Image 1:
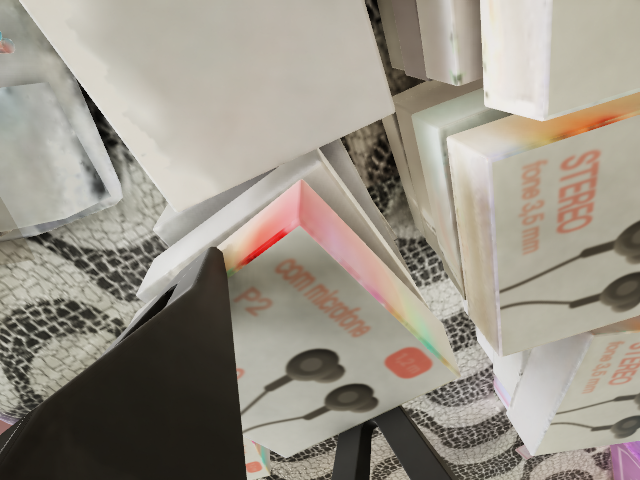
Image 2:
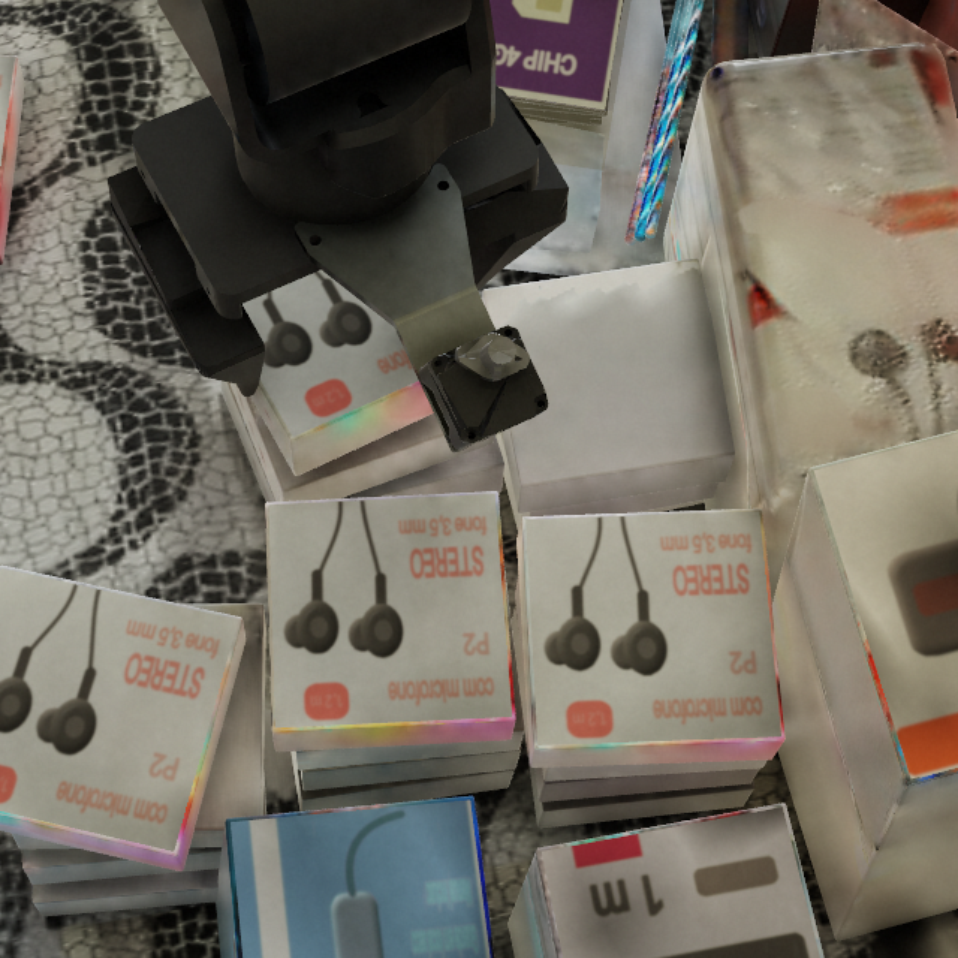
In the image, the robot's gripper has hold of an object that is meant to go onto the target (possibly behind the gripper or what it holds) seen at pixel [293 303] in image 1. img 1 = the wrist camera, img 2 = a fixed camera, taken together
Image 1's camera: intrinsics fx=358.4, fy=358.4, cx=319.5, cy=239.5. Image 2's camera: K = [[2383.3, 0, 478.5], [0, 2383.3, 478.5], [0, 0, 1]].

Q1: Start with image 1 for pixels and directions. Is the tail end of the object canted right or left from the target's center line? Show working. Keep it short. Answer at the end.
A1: Leading end at [294, 317]
20 mm back along its center line: [291, 366]
If it were straight, that would be at [298, 362]
The difference has a component of 7.2 px left
At about 3.37 px/mm, that's 7.2 / 3.37 = 2.1 mm
Its tail end leans asin(2.1 / 20) = 6° that way, so its leading end points right
=> left
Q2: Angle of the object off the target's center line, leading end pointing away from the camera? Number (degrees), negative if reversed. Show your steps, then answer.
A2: Leading end at [294, 317]
20 mm back along its center line: [291, 366]
If it were straight, that would be at [298, 362]
The difference has a component of 3.7 px farther from the camera
At about 2.34 px/mm, that's 3.7 / 2.34 = 1.6 mm
Its tail end leans asin(1.6 / 20) = 5° that way, so its leading end points closer to the camera
=> -5
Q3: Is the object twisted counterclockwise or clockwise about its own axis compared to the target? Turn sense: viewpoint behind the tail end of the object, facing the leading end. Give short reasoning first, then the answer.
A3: Across its leading end, its midline runs from [222, 362] to [382, 260]
Matched to the target, that would run from [215, 357] to [389, 267]
So it's rolled about 6° counterclockwise
=> counterclockwise
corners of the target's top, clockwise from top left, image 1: [135, 296], [320, 161], [428, 308], [274, 399]
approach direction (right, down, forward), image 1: [-0.13, -0.49, 0.86]
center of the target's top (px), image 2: [349, 352]
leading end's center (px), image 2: [348, 342]
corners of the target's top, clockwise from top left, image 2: [203, 290], [410, 220], [497, 415], [284, 490]
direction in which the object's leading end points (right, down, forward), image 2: [0.00, 0.49, 0.87]
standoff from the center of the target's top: 7.2 mm
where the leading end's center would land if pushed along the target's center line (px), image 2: [348, 352]
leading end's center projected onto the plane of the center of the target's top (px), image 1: [293, 303]
